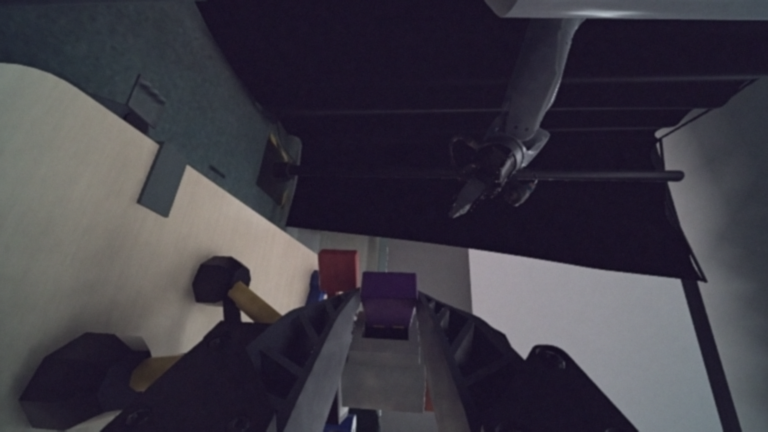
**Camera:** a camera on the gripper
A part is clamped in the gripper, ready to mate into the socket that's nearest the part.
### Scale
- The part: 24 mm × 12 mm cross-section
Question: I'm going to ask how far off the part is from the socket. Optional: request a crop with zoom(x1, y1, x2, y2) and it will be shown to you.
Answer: zoom(310, 220, 470, 380)
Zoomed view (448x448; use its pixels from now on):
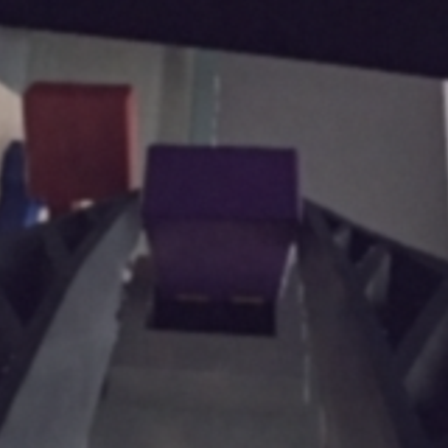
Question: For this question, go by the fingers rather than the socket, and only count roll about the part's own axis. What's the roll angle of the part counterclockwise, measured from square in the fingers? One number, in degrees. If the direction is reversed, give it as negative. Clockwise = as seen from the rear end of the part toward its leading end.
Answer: +1
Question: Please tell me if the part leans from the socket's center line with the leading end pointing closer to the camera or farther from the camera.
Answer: Farther
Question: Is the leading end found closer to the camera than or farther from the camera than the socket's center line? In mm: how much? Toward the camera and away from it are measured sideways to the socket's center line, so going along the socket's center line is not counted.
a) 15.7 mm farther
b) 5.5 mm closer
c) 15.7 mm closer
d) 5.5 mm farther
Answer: d
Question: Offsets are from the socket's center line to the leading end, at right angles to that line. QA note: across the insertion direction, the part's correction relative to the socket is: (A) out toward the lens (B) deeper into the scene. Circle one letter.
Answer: A
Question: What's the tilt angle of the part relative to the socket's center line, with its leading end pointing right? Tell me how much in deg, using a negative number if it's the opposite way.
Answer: 0
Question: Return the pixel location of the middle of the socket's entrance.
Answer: (212, 309)
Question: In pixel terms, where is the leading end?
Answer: (221, 271)
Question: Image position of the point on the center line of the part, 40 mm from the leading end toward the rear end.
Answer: (221, 201)
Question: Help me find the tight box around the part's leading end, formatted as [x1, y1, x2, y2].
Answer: [160, 239, 280, 304]
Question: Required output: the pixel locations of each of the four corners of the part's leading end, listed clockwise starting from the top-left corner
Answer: (164, 239), (279, 243), (280, 304), (160, 300)
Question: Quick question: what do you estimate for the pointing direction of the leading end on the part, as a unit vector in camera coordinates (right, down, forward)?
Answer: [0.02, 0.59, 0.80]
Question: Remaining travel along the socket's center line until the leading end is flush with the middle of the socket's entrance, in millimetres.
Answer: 4.7 mm
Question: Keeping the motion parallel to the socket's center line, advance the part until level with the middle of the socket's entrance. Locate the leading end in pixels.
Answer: (221, 290)
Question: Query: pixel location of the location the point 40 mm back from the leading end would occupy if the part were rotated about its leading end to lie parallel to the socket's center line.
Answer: (223, 91)
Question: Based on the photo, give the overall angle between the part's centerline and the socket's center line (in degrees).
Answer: 37°
